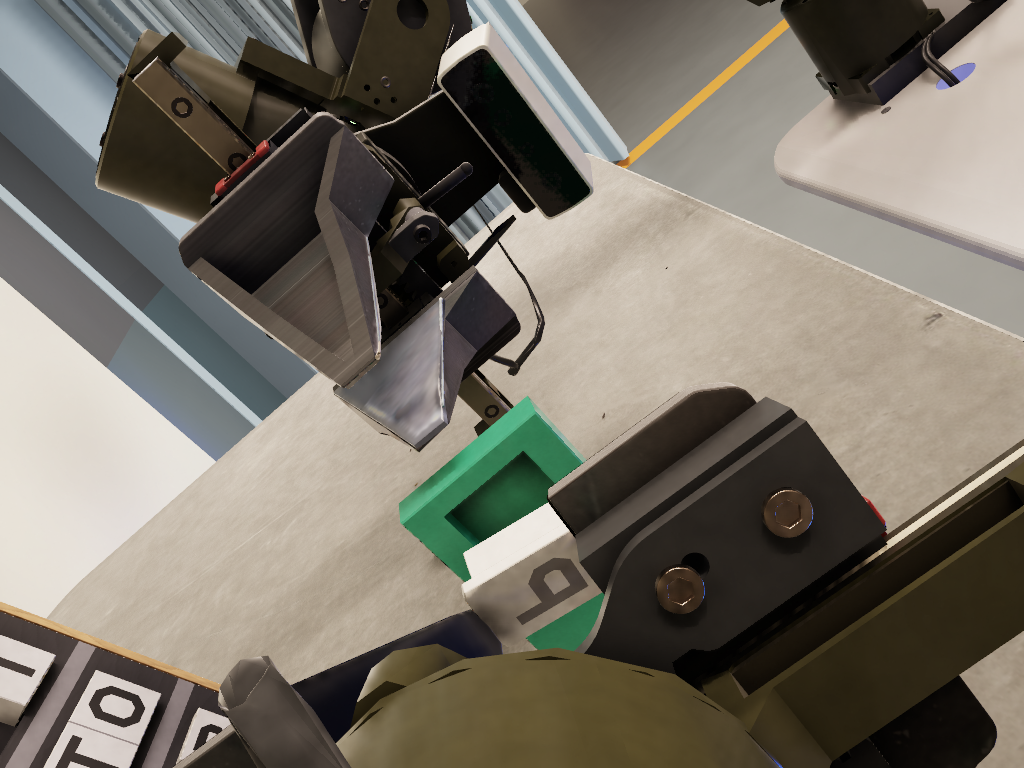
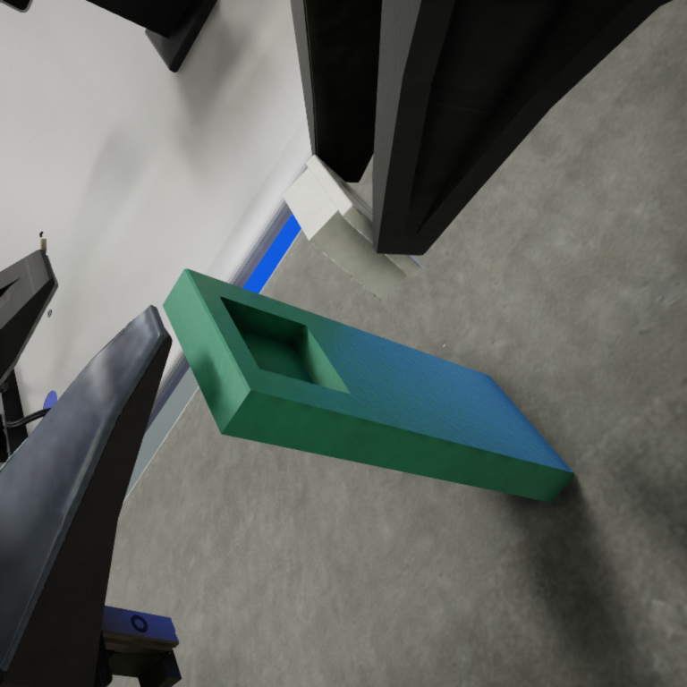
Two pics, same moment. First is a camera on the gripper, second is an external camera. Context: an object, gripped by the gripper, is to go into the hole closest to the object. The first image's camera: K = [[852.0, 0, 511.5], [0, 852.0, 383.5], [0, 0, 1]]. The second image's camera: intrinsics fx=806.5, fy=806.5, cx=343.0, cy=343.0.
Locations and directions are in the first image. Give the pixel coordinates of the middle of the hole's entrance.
[514, 515]
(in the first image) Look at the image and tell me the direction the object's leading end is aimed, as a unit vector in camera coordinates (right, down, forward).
[-0.27, -0.49, 0.82]
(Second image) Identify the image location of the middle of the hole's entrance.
[284, 344]
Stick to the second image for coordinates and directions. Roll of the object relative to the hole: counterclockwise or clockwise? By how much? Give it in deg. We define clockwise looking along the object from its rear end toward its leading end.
Clockwise, 10°
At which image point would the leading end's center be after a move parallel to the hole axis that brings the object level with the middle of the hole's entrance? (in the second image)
[270, 337]
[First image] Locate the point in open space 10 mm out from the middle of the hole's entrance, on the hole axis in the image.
[521, 535]
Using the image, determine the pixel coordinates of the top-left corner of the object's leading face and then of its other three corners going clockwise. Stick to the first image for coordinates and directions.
[462, 552], [552, 499], [590, 557], [506, 607]
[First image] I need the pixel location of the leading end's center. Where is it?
[528, 555]
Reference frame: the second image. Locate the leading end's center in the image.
[330, 247]
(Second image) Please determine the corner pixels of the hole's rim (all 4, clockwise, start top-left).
[219, 296], [305, 325], [351, 394], [259, 368]
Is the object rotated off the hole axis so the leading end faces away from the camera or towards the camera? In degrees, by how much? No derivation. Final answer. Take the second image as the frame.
Towards, 7°
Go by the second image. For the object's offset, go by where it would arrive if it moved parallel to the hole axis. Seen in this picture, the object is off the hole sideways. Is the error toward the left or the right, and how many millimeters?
Toward the left, 3.5 mm
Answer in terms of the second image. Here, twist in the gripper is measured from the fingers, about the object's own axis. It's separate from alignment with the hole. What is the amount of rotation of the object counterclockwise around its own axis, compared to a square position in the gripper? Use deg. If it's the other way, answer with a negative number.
-7
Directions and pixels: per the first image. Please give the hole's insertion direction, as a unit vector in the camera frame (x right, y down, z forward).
[-0.16, -0.35, 0.92]
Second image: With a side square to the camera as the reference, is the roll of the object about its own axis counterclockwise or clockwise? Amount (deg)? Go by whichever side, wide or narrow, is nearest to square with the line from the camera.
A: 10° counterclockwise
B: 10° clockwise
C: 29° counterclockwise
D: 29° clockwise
C
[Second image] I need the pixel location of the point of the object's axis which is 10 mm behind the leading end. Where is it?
[364, 212]
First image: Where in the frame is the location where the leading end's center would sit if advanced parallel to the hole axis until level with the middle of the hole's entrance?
[511, 504]
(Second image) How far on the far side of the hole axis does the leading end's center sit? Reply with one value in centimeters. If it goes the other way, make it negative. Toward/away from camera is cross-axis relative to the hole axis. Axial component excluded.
-0.09
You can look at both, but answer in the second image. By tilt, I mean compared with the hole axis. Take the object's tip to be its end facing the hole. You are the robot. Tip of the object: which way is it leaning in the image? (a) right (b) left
b
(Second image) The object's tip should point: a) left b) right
b
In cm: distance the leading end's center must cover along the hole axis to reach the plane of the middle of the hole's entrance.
2.43 cm
